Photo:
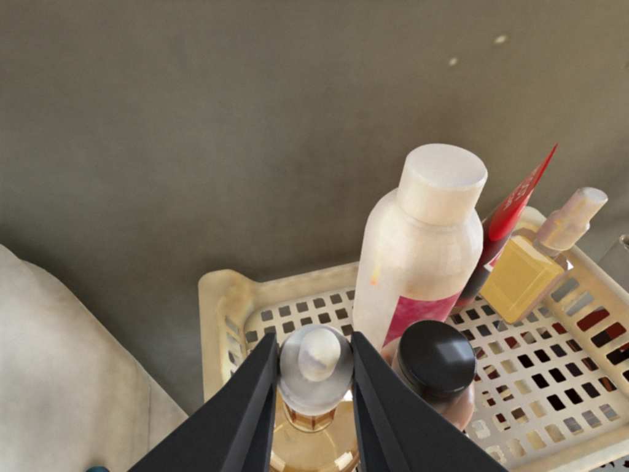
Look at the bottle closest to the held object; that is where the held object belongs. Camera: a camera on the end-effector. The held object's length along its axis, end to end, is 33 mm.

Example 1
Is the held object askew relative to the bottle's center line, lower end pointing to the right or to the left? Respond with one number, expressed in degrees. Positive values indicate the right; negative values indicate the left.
0
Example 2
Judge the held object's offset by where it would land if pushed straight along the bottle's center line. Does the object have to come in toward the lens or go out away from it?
in
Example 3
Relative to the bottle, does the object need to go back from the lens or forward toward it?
Forward toward the lens, 3 mm.
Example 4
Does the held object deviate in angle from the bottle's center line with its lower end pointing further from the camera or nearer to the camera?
Further
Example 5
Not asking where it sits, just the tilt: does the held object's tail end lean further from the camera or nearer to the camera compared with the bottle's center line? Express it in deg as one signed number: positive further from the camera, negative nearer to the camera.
-11
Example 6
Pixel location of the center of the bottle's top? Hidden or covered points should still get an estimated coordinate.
(311, 387)
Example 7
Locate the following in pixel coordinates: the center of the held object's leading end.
(312, 374)
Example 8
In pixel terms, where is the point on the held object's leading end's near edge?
(312, 415)
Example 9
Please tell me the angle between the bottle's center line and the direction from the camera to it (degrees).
19
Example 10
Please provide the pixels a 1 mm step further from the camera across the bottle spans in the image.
3.1
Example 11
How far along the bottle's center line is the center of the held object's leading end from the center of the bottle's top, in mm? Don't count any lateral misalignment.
3 mm
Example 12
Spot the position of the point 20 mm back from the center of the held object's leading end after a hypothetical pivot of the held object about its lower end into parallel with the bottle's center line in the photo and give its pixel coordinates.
(313, 348)
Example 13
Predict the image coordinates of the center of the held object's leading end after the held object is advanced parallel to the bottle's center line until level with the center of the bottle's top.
(312, 378)
